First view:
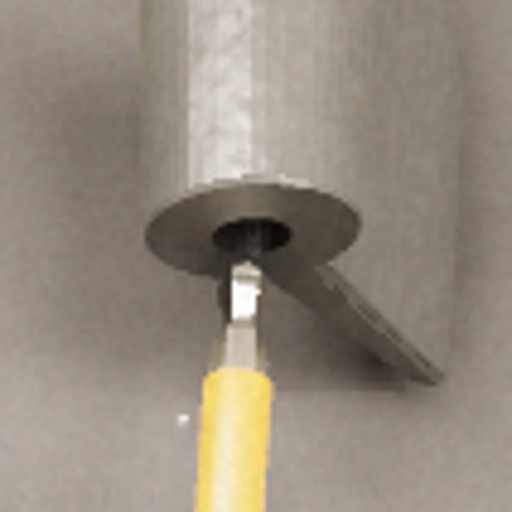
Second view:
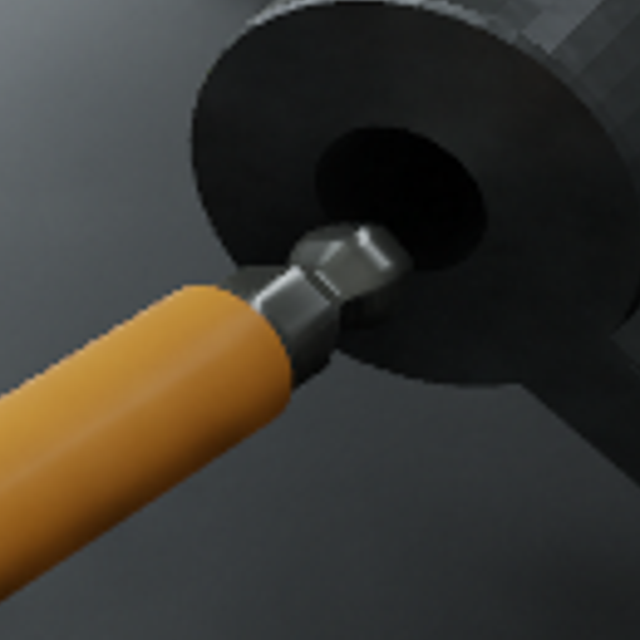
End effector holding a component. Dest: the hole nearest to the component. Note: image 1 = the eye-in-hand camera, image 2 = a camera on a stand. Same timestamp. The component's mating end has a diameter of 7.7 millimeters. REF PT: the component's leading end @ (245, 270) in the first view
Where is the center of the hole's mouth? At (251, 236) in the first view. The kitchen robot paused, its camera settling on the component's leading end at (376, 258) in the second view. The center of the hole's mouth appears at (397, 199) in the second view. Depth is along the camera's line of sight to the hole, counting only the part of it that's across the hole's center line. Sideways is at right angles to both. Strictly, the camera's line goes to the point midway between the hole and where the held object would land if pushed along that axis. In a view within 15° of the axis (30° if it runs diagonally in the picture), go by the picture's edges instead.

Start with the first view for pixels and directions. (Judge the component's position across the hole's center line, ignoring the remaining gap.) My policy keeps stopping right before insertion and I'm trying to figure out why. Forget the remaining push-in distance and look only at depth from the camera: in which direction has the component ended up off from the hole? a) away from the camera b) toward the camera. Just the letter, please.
a
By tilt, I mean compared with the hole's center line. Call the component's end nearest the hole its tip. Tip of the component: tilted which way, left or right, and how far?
3.7° to the right
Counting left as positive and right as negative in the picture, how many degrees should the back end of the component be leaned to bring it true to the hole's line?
-3.7°
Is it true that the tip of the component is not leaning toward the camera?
Yes
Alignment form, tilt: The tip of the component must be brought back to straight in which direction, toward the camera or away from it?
The tip must be brought back 7.6° toward the camera.
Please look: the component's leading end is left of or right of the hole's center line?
Left
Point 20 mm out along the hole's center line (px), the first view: (250, 438)
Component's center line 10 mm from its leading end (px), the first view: (239, 366)
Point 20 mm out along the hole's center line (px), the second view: (180, 411)
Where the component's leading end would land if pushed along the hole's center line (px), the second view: (401, 234)
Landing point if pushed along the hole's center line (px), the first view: (245, 245)
